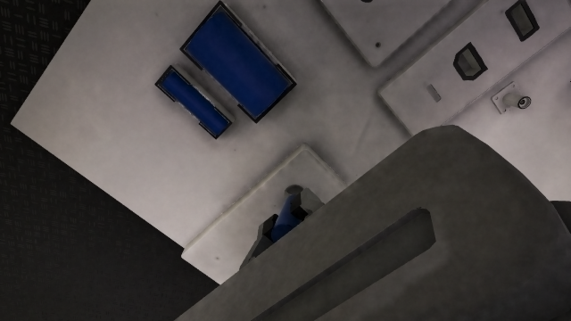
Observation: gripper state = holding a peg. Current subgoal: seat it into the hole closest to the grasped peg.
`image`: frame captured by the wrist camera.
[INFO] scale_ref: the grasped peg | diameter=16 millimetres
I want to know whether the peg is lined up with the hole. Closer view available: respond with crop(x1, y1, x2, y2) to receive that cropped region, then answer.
crop(220, 170, 330, 280)
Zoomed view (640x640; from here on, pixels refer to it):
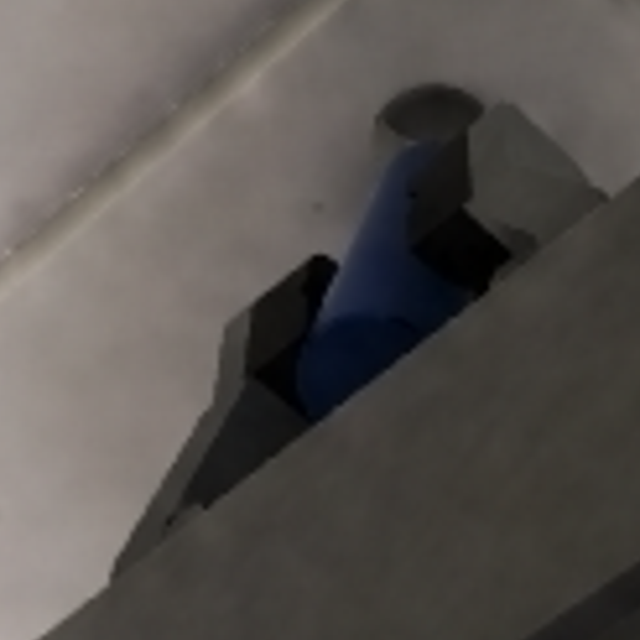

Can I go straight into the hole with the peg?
Not yet. Swing the peg's back end 8.9° right and 10.5° away from the camera, pivoting on its leading end. Move the peg 1.8 mm toward the camera. Then slide it straight in.
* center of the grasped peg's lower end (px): (438, 197)
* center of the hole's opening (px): (434, 140)
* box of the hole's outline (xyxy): [372, 86, 495, 192]
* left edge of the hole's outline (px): (372, 143)
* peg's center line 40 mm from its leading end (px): (387, 343)
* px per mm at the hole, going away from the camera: 6.4
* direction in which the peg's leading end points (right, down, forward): [0.17, -0.23, 0.96]
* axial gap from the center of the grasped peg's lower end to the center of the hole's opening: 11.5 mm
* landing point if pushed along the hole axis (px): (435, 151)
